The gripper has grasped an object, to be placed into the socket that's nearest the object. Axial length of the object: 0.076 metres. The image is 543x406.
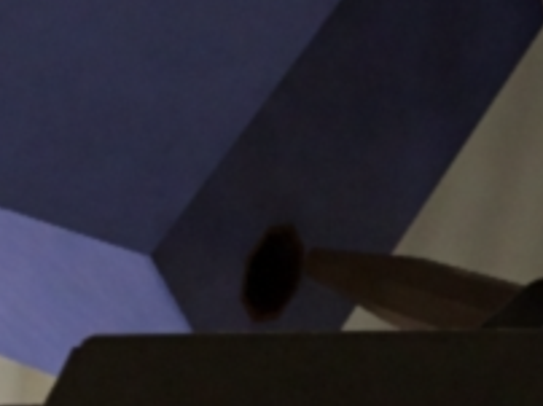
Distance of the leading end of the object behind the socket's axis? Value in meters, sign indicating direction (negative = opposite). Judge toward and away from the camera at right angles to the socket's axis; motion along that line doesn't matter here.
0.0021

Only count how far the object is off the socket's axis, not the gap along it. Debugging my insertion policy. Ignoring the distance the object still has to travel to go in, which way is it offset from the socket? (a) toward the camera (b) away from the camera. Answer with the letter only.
b

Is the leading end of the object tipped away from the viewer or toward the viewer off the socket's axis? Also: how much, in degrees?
6.4° away

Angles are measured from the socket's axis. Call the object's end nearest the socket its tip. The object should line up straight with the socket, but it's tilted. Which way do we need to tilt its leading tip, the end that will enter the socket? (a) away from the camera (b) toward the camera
b

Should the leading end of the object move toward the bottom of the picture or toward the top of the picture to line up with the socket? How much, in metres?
0.0023 m down

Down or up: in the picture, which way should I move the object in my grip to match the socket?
down
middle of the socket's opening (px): (273, 273)
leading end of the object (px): (311, 261)
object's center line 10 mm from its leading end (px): (391, 286)
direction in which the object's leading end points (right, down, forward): [-0.80, -0.27, 0.54]
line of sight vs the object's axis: 51.5°
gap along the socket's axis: 0.0024 m
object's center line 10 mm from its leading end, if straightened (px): (397, 288)
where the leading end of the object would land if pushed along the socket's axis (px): (291, 254)
